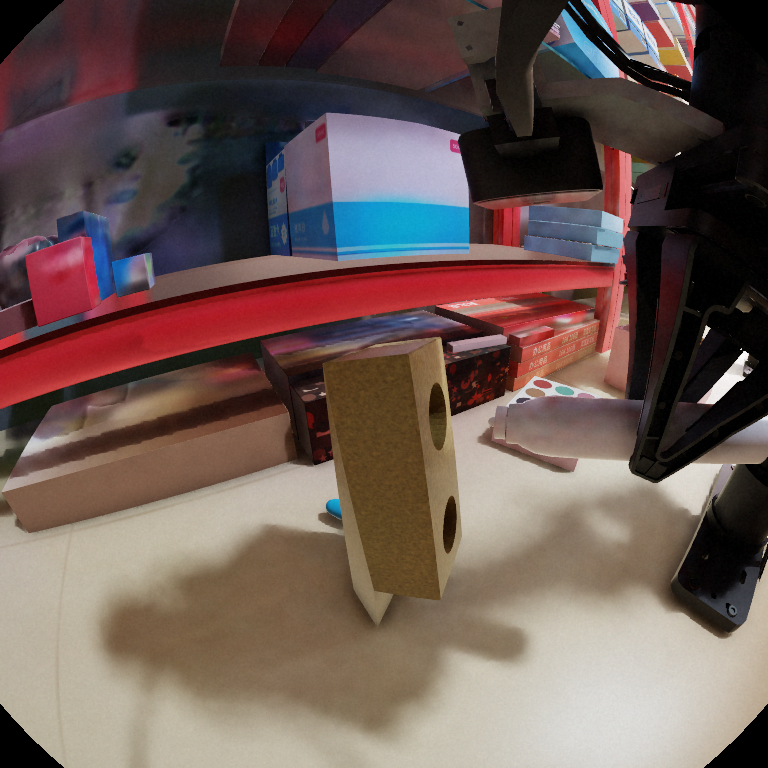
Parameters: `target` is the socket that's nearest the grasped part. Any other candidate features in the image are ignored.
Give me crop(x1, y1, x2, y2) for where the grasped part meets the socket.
crop(360, 240, 660, 540)
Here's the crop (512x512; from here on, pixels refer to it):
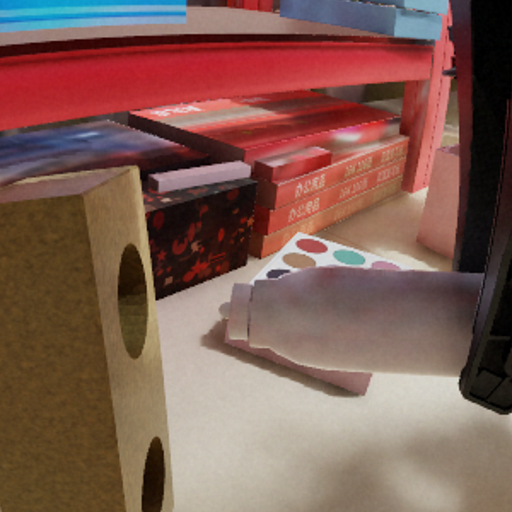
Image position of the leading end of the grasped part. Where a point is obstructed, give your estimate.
x=219, y=309
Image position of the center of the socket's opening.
x=134, y=301
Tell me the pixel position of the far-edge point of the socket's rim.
x=147, y=301
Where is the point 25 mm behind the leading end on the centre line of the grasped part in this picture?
x=327, y=317
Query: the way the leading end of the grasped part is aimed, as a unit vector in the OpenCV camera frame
[-0.90, -0.05, 0.43]
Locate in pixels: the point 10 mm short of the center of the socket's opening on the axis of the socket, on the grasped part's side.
x=175, y=299
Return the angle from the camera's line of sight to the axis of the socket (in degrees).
75°
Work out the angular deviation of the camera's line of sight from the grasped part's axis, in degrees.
82°
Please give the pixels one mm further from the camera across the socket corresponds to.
1.1
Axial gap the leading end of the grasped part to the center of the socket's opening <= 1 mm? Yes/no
No
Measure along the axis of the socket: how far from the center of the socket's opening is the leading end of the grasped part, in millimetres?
20 mm
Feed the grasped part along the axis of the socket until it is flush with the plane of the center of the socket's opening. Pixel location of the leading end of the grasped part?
x=135, y=313
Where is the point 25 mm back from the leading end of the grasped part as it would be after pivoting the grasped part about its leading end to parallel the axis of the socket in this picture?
x=327, y=303
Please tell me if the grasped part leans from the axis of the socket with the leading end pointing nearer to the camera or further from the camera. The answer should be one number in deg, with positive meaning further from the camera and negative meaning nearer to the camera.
1
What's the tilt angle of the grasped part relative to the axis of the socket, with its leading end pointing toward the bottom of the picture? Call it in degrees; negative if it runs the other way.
-7
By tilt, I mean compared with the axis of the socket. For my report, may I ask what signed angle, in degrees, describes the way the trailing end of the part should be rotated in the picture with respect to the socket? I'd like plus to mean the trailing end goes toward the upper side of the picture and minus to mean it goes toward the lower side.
+7°
